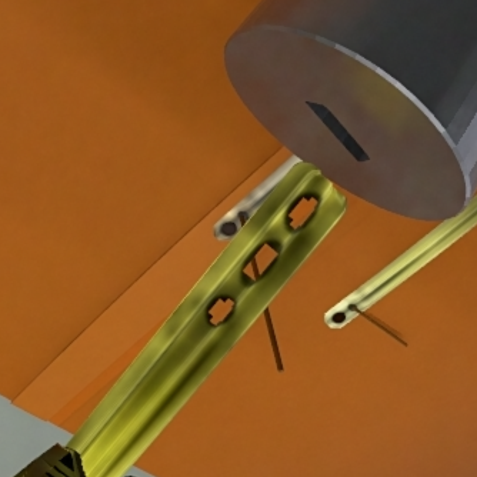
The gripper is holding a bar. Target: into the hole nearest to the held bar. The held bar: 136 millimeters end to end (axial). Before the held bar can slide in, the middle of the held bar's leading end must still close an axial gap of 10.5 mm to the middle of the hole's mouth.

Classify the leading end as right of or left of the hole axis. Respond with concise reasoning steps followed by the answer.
Leading end at (329, 181), hole at (340, 132)
Gap along the axis ≈ 10.5 mm
Pushed straight in, it lands at (362, 135)
Its miss has a component of 19.5 px right
Scale that way ≈ 5.73 px/mm
Offset = 19.5 / 5.73 = 3.4 mm
Answer: right
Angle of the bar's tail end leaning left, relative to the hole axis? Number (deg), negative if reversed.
4
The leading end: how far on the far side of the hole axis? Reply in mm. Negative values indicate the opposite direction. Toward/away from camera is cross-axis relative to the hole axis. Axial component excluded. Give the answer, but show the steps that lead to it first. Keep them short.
Leading end at (329, 181), hole at (340, 132)
Gap along the axis ≈ 10.5 mm
Pushed straight in, it lands at (362, 135)
Its miss has a component of 10.1 px closer to the camera
Scale that way ≈ 2.27 px/mm
Offset = 10.1 / 2.27 = 4.4 mm
Answer: -4.4
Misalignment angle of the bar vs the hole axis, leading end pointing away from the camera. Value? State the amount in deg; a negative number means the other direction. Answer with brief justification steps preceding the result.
If it were straight, the bar would be seen about 71° from end-on
It's seen about 79° from end-on
Its tail end leans 79 - 71 = 8° farther from the camera, so its leading end points closer to the camera
Answer: -8
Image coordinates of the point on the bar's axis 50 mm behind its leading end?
(143, 406)
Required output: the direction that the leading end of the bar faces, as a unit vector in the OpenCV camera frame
[0.63, -0.76, -0.18]
